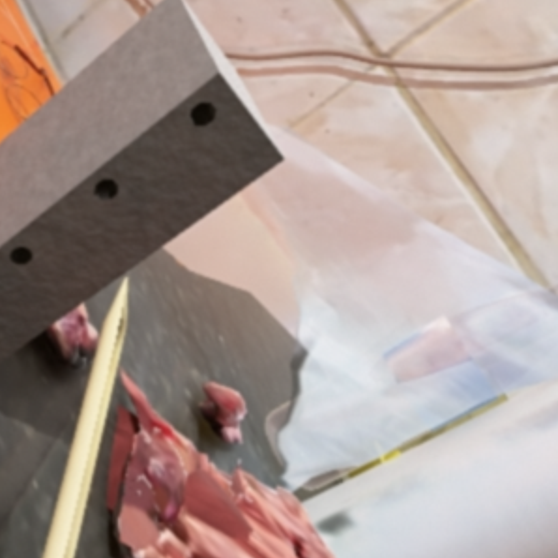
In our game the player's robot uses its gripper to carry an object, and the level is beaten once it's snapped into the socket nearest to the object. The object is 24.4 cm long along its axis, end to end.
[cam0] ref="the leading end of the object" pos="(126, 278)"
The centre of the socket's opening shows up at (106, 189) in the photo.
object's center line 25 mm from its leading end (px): (107, 357)
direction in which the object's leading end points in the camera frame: [0.17, -0.71, 0.68]
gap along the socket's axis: 28.9 mm
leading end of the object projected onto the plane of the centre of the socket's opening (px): (105, 199)
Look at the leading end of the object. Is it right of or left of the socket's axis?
left
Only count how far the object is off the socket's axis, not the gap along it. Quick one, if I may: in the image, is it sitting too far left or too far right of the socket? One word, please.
left
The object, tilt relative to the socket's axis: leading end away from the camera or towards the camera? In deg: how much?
8° away
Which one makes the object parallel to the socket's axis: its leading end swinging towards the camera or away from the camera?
towards
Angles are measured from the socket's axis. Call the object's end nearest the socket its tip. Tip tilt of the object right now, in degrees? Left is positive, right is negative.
-18°
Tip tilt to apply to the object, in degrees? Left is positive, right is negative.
+18°
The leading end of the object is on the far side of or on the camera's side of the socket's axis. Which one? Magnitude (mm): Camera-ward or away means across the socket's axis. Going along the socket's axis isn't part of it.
2.7 mm to the far side
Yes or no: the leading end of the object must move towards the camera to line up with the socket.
yes
